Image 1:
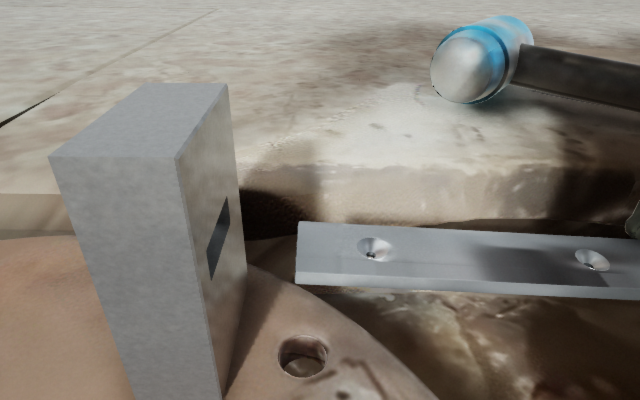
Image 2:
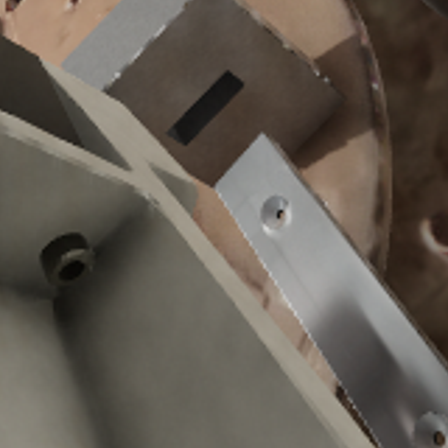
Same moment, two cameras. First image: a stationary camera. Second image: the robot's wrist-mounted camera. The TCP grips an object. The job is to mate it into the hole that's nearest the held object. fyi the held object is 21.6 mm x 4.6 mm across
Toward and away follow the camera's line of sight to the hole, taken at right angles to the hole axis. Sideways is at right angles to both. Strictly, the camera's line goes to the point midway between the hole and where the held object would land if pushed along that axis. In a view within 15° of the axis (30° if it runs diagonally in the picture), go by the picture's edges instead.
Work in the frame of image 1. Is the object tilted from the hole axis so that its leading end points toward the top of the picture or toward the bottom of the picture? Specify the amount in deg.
up, 2.7°
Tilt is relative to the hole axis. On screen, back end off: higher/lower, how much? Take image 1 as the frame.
Lower, 2.7°
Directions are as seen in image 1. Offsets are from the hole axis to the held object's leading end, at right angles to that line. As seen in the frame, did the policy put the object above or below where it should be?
Below
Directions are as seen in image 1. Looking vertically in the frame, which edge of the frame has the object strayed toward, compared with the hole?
The bottom edge
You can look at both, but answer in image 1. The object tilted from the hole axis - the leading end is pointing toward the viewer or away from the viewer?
toward
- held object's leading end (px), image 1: (296, 250)
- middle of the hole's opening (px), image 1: (219, 235)
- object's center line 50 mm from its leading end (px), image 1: (472, 259)
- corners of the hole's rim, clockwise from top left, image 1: (227, 194), (230, 222), (211, 282), (205, 251)
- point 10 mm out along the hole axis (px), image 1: (256, 235)
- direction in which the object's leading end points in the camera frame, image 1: [-1.00, -0.06, -0.04]
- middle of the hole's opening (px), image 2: (206, 108)
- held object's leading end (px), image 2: (242, 161)
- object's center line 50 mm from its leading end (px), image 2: (342, 302)
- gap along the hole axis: 21.0 mm
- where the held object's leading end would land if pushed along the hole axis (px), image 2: (212, 116)
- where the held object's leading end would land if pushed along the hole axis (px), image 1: (220, 249)
